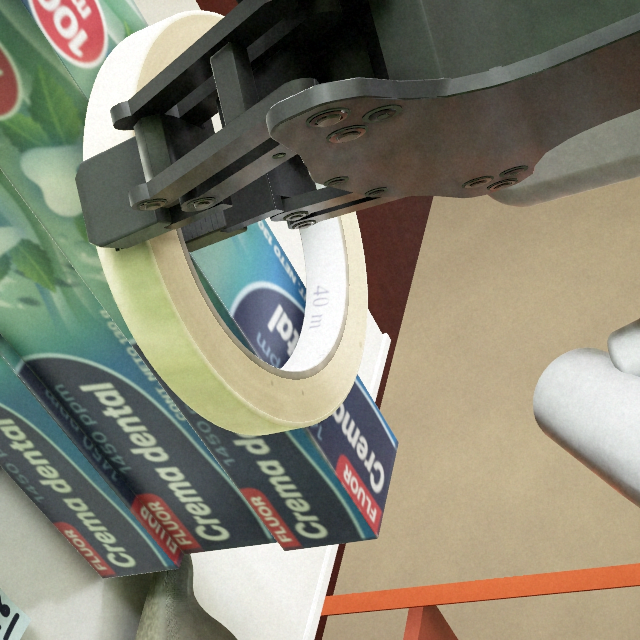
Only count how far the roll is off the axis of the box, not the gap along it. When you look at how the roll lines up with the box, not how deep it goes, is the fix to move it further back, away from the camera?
Yes
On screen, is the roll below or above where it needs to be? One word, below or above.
above
